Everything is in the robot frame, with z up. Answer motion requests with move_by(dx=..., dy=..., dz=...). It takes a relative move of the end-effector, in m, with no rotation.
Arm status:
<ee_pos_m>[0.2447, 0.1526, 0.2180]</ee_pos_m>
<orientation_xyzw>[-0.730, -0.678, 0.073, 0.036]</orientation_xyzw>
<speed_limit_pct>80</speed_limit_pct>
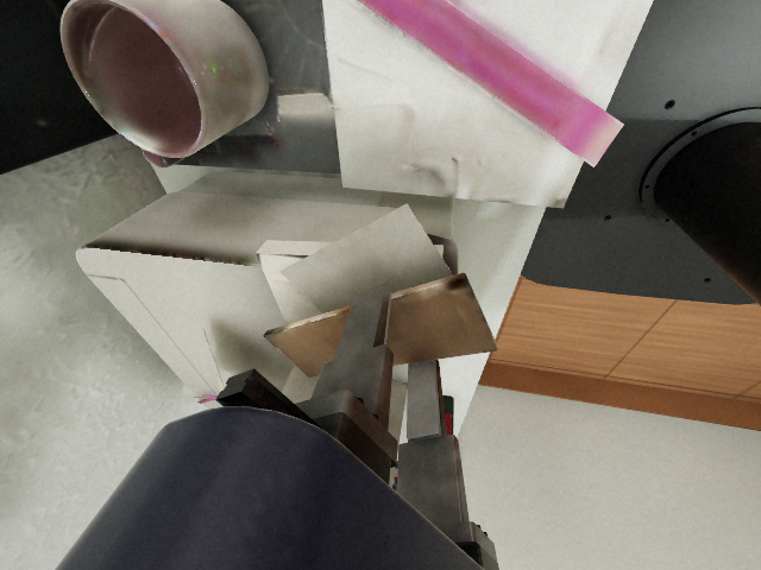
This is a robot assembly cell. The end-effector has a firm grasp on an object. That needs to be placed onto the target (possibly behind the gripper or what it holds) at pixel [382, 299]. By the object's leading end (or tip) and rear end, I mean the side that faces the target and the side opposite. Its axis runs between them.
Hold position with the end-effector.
move_by(dx=0.0000, dy=0.0000, dz=0.0000)
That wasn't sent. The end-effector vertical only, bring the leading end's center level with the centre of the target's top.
move_by(dx=0.0000, dy=0.0000, dz=-0.0240)
